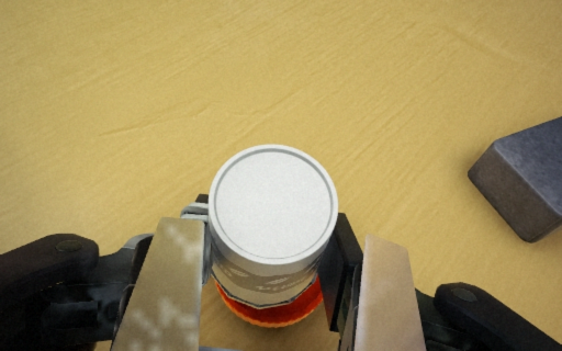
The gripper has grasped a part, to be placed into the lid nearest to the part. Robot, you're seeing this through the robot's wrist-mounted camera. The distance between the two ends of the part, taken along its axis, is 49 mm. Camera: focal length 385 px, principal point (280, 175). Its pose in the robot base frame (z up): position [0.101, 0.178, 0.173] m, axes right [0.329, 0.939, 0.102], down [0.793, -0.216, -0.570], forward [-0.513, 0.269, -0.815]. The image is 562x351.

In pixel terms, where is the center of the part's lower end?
(264, 248)

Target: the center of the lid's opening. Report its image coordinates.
(273, 260)

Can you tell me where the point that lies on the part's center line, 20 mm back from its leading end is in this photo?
(267, 232)

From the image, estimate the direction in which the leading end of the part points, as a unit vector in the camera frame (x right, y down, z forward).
[-0.09, 0.45, 0.89]

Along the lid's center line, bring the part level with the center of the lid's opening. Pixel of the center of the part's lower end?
(262, 263)

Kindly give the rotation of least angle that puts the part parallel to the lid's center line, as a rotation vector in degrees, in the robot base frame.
[-3, -8, 0]

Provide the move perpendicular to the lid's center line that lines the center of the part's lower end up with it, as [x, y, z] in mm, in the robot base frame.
[0.2, 5.0, 0.0]

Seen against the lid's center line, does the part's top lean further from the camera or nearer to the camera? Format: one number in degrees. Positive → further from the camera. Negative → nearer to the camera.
-8

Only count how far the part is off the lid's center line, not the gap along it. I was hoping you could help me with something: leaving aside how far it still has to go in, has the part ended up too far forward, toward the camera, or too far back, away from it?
forward
